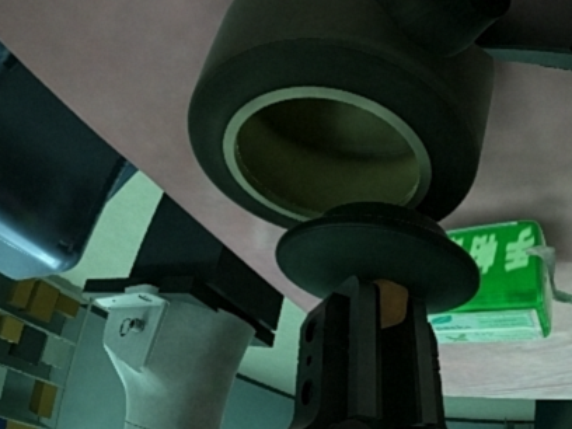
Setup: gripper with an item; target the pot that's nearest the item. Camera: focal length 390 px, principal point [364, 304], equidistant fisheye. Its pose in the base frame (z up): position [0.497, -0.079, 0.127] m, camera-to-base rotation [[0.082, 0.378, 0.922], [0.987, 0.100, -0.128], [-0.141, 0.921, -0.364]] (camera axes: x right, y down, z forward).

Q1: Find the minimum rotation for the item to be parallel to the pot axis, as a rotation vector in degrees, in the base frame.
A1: [-1, -1, 0]
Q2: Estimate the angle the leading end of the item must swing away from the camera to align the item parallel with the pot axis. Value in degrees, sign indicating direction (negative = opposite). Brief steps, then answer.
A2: Leading end at [382, 241]
10 mm back along its center line: [377, 270]
If it were straight, that would be at [378, 269]
The difference has a component of 0.4 px away from the camera
At about 1.54 px/mm, that's 0.4 / 1.54 = 0.3 mm
Its tail end leans asin(0.3 / 10) = 2° that way, so its leading end points towards the camera
Answer: 2
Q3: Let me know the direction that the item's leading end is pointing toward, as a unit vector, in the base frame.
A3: [-0.02, 0.02, -1.00]
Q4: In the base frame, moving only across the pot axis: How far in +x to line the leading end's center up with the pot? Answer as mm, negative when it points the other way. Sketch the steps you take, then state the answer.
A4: Move right ≈ -20.7 mm, along [0.21, 0.98, 0.00]
Move away from the camera ≈ -15.9 mm, along [0.98, -0.21, 0.00]
x: -20.7 × 0.21 + -15.9 × 0.98 = -19.9 mm
Answer: -19.9
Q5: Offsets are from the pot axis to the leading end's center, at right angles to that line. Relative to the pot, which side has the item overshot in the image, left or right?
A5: Right
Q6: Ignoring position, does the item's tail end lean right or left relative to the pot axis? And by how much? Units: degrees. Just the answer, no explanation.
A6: Left, 1°
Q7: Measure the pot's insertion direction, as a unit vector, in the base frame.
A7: [0.00, 0.00, -1.00]
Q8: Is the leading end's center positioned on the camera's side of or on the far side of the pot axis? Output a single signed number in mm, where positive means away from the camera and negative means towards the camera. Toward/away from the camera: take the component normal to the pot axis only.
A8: 15.9
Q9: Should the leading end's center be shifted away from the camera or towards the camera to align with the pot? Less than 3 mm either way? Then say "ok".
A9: Towards
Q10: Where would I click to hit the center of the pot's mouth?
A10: [324, 170]
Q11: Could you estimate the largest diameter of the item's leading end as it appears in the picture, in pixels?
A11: 136 px
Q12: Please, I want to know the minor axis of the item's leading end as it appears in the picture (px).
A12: 68 px
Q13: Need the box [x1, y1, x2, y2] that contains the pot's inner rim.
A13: [233, 97, 418, 222]
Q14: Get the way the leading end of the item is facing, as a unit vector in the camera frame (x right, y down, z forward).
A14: [0.16, -0.93, 0.34]
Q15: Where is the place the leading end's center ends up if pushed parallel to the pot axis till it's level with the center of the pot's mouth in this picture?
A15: [385, 214]
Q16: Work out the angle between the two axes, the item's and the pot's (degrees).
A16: 2°
